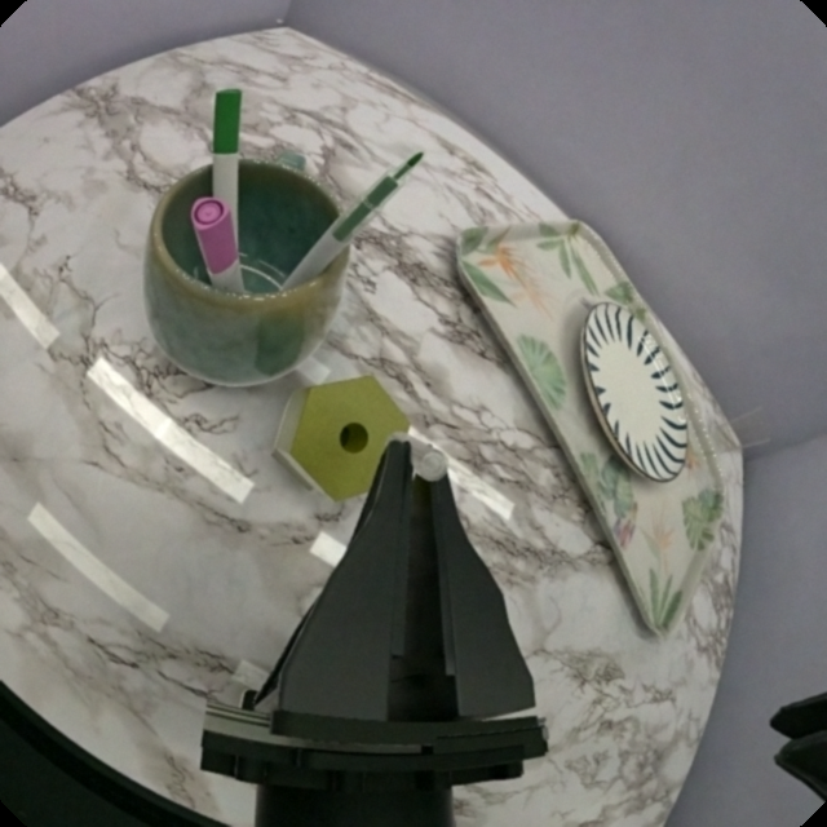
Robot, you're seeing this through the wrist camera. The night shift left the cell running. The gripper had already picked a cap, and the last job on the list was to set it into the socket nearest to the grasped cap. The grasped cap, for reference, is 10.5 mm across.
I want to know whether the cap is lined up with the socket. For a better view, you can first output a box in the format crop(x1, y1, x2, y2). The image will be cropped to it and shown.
crop(310, 350, 510, 550)
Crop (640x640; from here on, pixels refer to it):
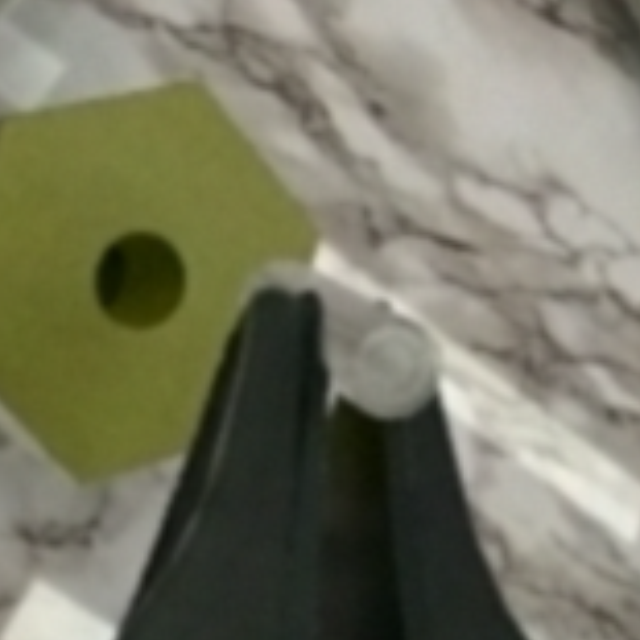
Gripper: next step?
Swing the cap's back end 6° up in the image and 13° away from the camera, pivoting on its leading end. Shift the cap 4.9 mm towards the camera. Then guide it straight in.
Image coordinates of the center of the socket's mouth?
(140, 280)
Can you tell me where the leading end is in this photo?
(283, 304)
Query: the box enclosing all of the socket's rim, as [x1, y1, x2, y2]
[94, 230, 186, 329]
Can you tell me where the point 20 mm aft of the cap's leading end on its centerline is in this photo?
(329, 331)
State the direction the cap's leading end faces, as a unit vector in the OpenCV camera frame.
[-0.27, -0.06, 0.96]
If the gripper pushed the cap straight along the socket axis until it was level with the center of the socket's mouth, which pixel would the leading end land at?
(172, 287)
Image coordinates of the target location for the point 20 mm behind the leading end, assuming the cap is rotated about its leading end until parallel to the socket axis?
(373, 317)
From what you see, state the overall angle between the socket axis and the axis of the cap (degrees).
15
